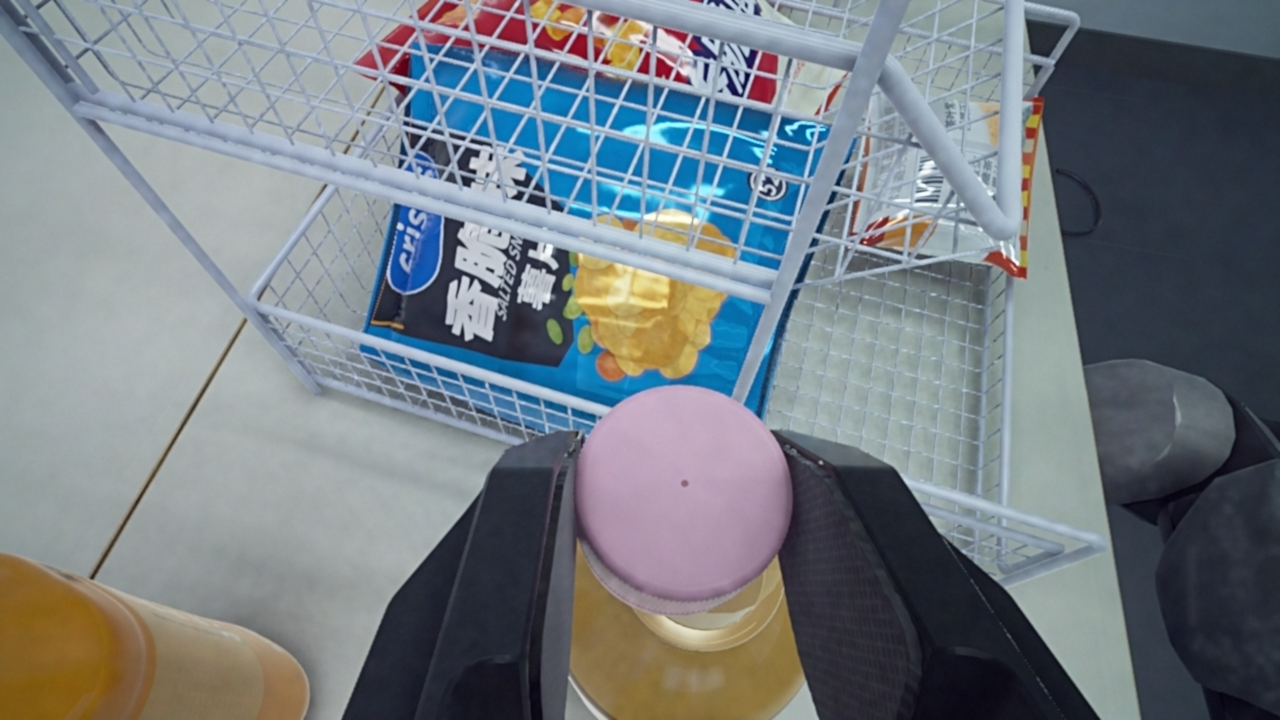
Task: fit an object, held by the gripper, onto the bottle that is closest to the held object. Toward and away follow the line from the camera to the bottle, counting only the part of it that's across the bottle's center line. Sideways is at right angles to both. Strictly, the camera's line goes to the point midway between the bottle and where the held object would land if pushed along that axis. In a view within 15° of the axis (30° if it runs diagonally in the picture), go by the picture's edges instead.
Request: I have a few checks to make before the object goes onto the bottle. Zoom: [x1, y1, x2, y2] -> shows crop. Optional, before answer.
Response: [430, 240, 890, 700]
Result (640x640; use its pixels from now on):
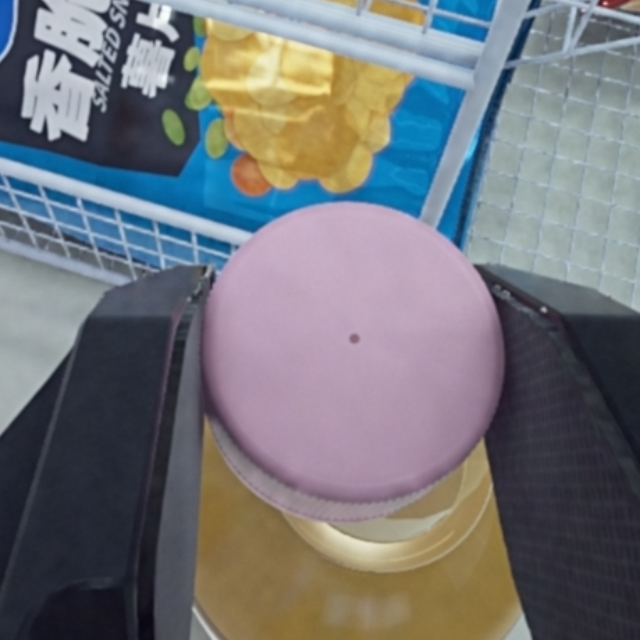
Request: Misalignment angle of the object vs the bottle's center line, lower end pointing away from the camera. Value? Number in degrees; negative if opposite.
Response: 3
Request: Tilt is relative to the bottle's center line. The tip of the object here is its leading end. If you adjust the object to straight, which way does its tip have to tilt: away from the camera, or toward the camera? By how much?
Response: Toward the camera, 3 degrees
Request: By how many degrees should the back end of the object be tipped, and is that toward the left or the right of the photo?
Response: 2°, toward the left.
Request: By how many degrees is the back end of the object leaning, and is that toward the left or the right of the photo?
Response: 2°, toward the right.
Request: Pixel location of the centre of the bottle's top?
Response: [397, 412]
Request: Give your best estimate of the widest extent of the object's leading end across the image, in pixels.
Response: 270 px
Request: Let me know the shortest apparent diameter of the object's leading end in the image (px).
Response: 260 px
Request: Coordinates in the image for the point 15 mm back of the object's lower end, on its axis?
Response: [350, 347]
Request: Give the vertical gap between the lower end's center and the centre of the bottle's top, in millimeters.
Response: 9 mm
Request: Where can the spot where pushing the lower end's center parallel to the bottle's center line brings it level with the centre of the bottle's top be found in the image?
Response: [330, 404]
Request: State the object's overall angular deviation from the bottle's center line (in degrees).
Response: 4°
